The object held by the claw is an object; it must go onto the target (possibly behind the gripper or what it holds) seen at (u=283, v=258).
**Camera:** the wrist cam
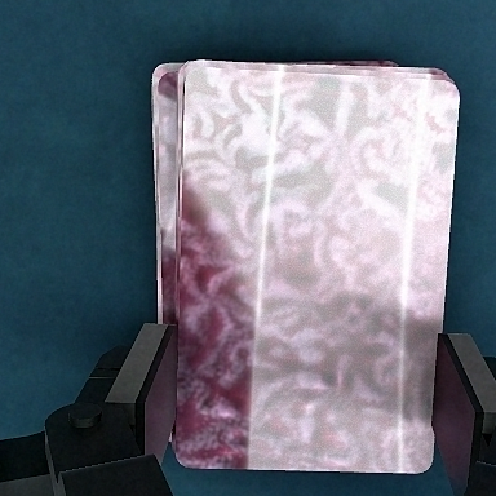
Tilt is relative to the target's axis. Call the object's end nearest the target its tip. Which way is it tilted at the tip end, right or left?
right

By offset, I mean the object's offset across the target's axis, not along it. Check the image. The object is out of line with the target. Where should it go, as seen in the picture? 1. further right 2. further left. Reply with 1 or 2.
2

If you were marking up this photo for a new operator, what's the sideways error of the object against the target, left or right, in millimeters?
Right, 4 mm
